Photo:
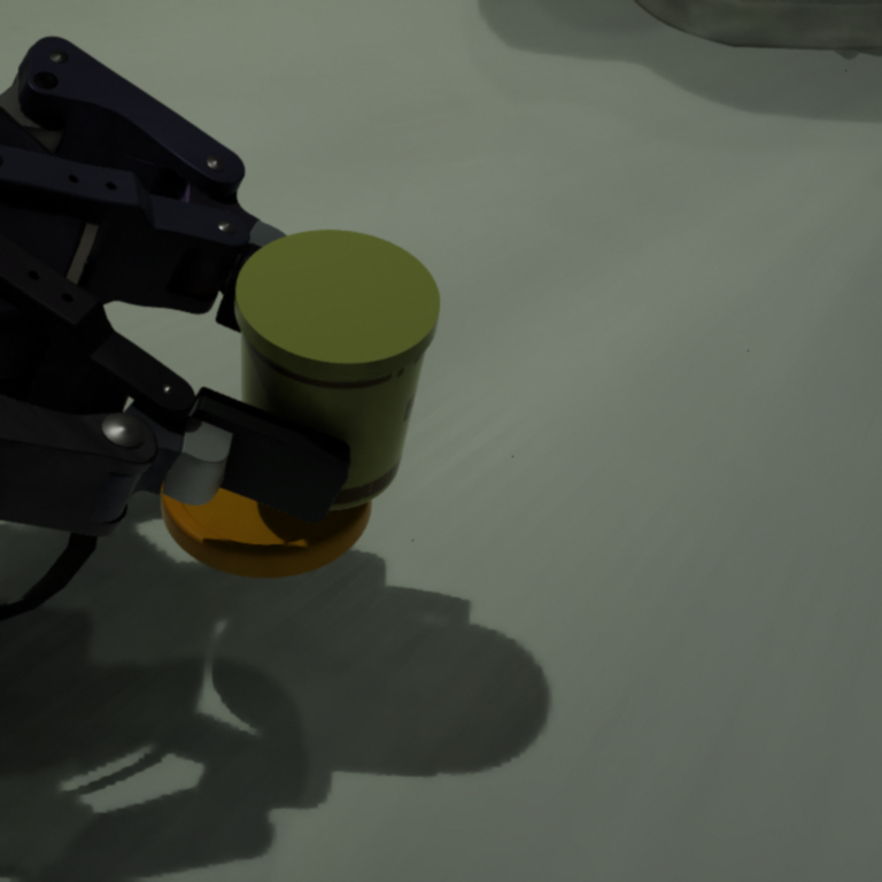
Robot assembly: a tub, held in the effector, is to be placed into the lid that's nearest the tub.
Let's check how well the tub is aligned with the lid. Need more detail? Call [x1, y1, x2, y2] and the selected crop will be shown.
[30, 200, 510, 680]
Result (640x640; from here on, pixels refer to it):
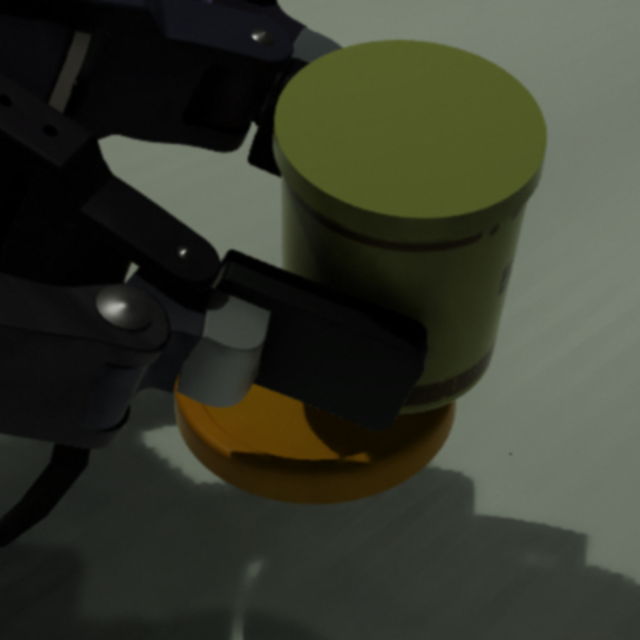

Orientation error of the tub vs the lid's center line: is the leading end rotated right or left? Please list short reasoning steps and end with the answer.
Leading end at [387, 344]
50 mm back along its center line: [408, 129]
If it were straight, that would be at [388, 132]
The difference has a component of 20.2 px right
At about 5.94 px/mm, that's 20.2 / 5.94 = 3.4 mm
Its upper end leans asin(3.4 / 50) = 4° that way, so its leading end points left
Answer: left

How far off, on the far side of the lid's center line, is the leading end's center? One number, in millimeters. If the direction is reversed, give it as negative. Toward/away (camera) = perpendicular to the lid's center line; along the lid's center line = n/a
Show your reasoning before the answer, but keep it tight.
Leading end at [387, 344], lid at [315, 373]
Gap along the axis ≈ 6.9 mm
Pushed straight in, it lands at [387, 371]
Its miss has a component of 1.3 px away from the camera
Scale that way ≈ 3.95 px/mm
Offset = 1.3 / 3.95 = 0.3 mm
Answer: +0.3

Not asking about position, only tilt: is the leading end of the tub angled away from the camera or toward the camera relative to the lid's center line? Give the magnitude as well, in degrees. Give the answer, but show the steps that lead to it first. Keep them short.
Leading end at [387, 344]
50 mm back along its center line: [408, 129]
If it were straight, that would be at [388, 132]
The difference has a component of 3.2 px away from the camera
At about 3.92 px/mm, that's 3.2 / 3.92 = 0.8 mm
Its upper end leans asin(0.8 / 50) = 1° that way, so its leading end points toward the camera
Answer: 1 deg toward

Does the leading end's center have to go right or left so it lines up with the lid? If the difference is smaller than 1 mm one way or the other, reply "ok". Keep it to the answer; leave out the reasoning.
left

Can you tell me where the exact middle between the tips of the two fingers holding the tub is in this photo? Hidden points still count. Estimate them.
[443, 293]

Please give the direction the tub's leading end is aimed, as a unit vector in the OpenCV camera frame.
[-0.10, 0.73, 0.68]
